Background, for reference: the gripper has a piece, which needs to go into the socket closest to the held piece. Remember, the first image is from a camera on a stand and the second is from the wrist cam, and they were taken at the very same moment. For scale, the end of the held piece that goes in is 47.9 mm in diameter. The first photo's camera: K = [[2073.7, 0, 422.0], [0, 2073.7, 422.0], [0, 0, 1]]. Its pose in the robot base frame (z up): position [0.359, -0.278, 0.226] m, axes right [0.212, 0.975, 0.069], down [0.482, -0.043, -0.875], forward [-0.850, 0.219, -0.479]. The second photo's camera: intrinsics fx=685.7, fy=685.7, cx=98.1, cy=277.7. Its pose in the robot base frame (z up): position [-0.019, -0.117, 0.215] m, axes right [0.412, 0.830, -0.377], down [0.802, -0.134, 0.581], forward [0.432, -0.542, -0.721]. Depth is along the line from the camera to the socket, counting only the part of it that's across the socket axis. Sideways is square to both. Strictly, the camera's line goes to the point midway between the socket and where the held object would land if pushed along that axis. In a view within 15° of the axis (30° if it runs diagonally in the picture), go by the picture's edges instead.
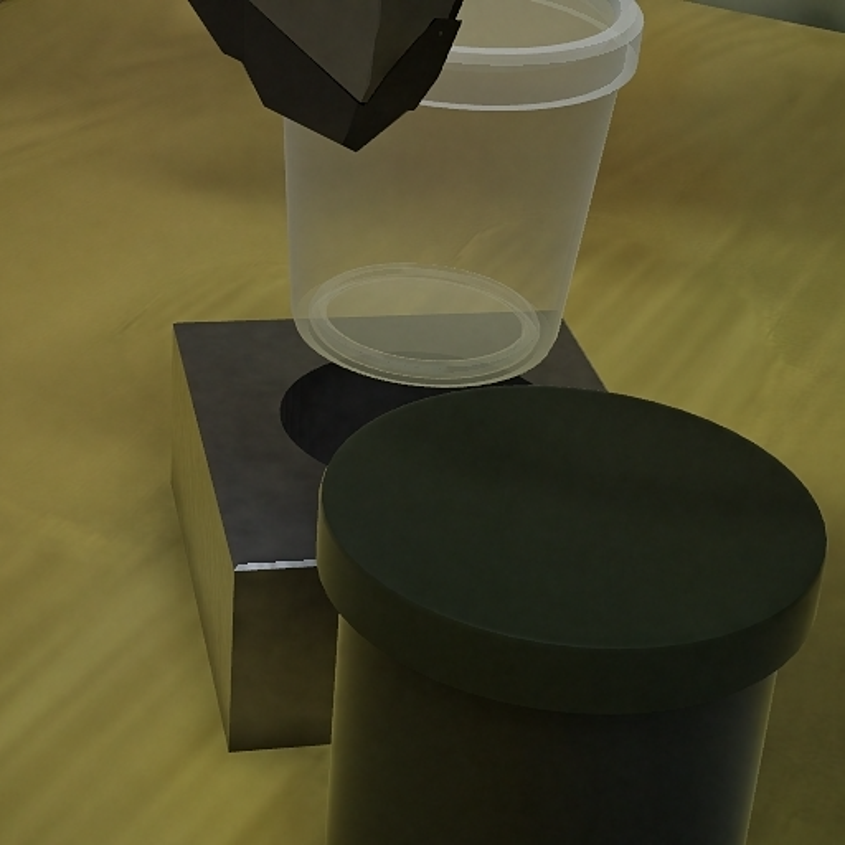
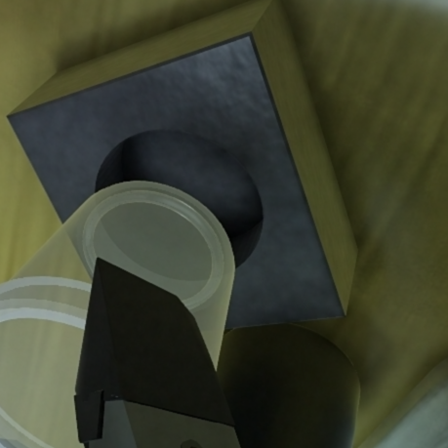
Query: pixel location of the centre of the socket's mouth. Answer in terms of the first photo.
(422, 416)

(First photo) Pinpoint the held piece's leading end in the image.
(423, 328)

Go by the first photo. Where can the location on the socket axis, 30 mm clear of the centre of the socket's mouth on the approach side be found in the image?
(435, 255)

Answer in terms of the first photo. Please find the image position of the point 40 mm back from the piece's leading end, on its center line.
(446, 101)

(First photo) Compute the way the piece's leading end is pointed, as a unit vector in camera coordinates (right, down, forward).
[-0.09, 0.87, 0.49]

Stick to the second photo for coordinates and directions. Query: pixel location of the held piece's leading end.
(153, 250)

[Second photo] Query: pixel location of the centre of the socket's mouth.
(175, 210)

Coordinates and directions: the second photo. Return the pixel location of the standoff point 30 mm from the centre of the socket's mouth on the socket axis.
(139, 271)

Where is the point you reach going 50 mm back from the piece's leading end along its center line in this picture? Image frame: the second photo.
(82, 385)

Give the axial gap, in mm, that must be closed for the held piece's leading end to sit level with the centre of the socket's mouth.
18 mm

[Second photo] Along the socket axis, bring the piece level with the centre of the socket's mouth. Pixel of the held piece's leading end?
(173, 216)

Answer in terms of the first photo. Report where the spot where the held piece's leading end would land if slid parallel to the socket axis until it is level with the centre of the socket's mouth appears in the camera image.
(416, 421)

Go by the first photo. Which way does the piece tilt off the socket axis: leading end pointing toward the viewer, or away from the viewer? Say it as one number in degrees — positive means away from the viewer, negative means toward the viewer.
1

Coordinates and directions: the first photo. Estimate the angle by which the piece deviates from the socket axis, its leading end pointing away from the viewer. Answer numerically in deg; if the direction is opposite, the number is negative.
1

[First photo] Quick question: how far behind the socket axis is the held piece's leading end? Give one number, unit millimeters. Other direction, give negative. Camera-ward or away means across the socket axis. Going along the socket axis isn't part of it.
-2

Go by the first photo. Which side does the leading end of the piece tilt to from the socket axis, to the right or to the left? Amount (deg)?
left, 1°
